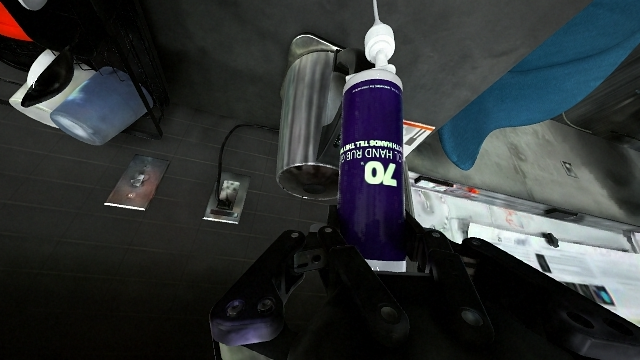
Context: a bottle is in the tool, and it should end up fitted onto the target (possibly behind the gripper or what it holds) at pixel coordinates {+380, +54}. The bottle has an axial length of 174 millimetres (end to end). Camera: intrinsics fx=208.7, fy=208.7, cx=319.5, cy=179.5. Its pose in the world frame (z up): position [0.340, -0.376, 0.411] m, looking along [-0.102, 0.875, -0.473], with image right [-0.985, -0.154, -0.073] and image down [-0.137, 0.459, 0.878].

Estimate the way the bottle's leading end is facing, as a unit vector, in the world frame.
[0.04, -0.25, -0.97]

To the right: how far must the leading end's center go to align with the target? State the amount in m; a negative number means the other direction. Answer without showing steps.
0.0094

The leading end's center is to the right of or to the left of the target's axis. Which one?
Left

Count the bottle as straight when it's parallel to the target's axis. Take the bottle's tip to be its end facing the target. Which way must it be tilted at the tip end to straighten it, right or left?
left

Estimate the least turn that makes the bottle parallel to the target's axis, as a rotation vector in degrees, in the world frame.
[15, 2, 0]

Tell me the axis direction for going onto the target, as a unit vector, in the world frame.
[0.00, 0.00, -1.00]

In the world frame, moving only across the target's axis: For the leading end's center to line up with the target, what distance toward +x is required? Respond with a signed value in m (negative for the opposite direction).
-0.0089

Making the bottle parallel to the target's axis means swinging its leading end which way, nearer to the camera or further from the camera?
Further

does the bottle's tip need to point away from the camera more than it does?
yes
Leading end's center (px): [371, 87]
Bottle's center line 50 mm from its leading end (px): [370, 143]
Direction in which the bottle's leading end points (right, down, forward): [0.07, -0.97, 0.24]
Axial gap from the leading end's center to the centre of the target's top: 0.0442 m
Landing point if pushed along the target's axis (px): [369, 55]
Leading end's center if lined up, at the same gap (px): [383, 86]
